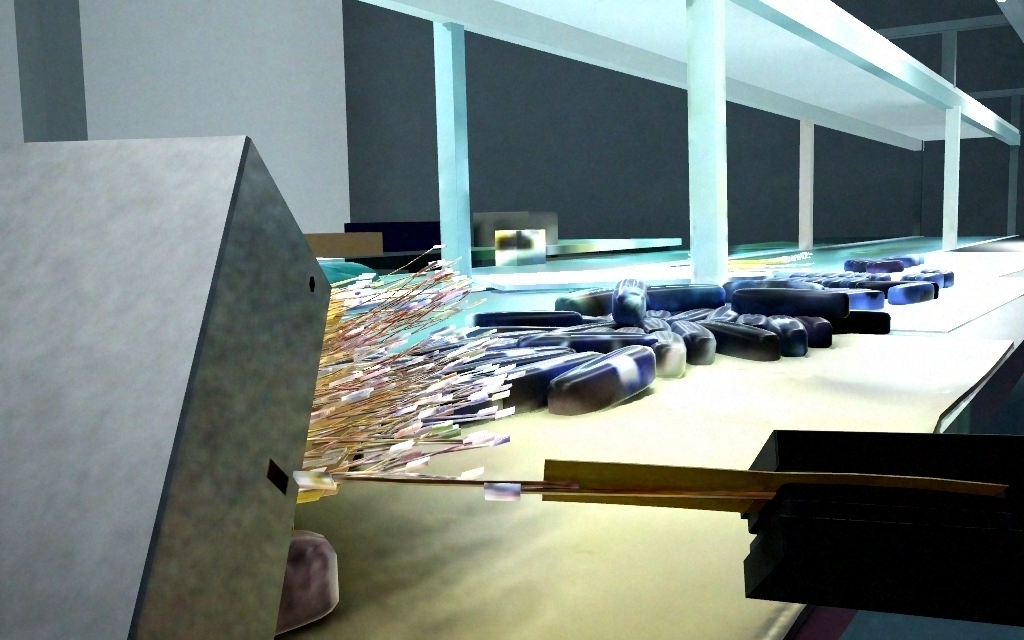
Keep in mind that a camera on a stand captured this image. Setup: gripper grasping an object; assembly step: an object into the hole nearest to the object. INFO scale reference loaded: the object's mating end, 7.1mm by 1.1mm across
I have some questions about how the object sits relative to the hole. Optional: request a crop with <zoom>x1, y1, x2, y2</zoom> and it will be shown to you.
<zoom>240, 290, 490, 540</zoom>
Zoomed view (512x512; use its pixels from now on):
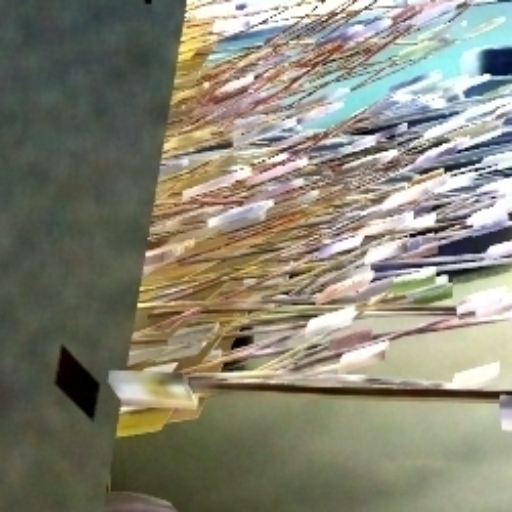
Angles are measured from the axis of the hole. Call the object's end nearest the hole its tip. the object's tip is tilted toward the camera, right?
yes
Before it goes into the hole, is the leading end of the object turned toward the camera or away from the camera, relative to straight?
toward
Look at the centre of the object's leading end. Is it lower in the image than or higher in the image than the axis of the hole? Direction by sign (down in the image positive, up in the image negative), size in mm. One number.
+0.4
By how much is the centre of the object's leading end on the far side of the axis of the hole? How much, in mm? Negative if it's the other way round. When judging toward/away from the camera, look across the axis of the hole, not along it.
+2.0
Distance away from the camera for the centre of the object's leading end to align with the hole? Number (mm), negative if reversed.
-2.0
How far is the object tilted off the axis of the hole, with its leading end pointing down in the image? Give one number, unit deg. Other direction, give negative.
-1
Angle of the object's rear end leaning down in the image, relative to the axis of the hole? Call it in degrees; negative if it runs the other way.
+1
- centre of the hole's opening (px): (78, 383)
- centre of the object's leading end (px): (116, 388)
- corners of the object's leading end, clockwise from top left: (107, 369), (127, 395), (125, 406), (105, 381)
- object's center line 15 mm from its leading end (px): (294, 395)
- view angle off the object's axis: 75°
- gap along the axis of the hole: 2.7 mm
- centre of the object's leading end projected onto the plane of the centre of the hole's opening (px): (86, 388)
